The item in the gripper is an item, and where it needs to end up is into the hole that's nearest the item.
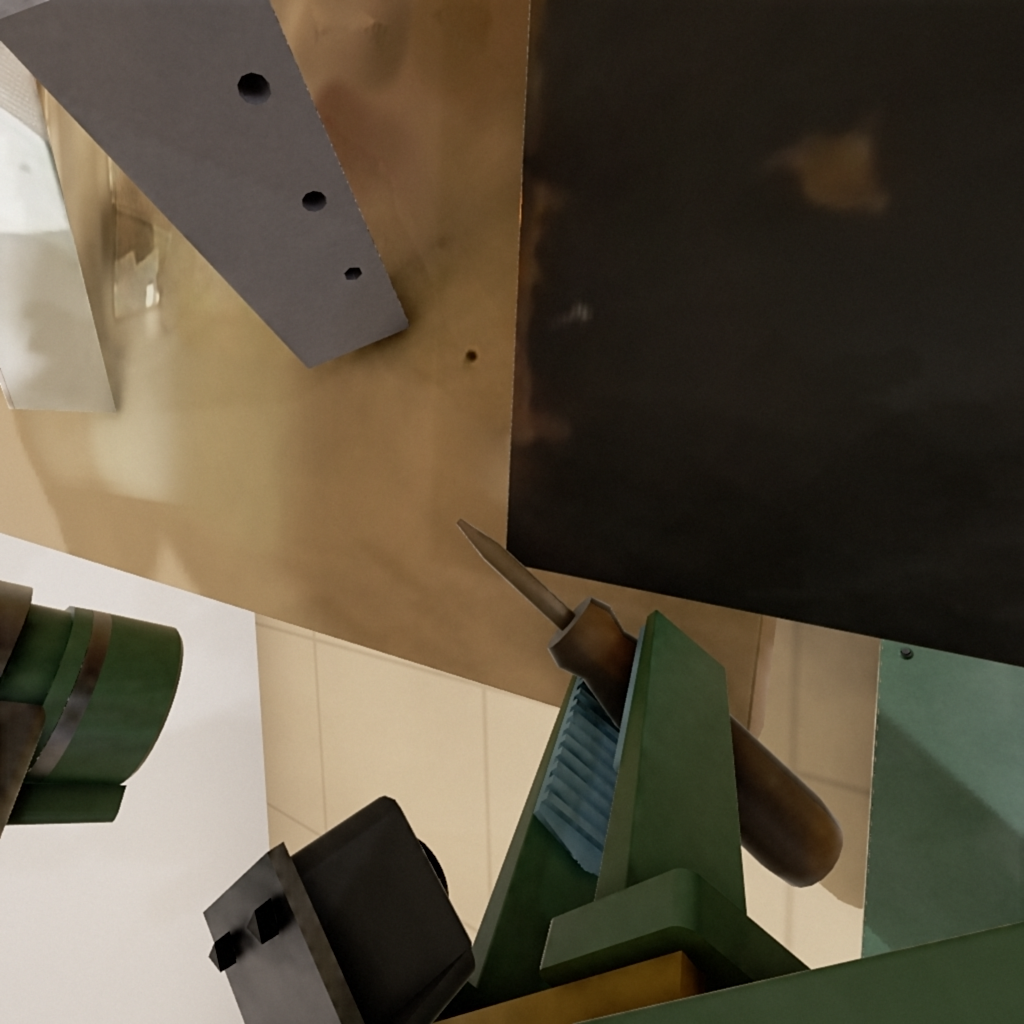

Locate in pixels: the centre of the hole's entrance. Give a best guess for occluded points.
(314, 201)
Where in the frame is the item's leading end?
(458, 520)
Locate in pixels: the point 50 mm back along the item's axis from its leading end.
(596, 648)
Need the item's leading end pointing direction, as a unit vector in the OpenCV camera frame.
[-0.74, -0.67, 0.06]
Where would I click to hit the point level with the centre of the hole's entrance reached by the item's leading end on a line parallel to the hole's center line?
(330, 215)
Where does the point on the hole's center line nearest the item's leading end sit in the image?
(446, 520)
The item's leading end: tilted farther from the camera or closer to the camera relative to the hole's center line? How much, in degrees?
Closer, 3°
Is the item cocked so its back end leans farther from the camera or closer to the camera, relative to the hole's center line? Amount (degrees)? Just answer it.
Farther, 3°
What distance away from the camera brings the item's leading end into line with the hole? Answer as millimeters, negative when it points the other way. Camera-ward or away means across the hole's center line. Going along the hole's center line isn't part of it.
-6.8
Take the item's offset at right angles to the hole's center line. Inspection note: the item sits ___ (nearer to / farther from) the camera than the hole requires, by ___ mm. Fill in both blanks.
Farther from, 6.8 mm
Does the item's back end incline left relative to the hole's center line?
No
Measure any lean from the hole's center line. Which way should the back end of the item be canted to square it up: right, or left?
It should be canted left.
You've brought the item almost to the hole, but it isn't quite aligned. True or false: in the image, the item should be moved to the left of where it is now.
True
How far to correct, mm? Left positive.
2.8 mm
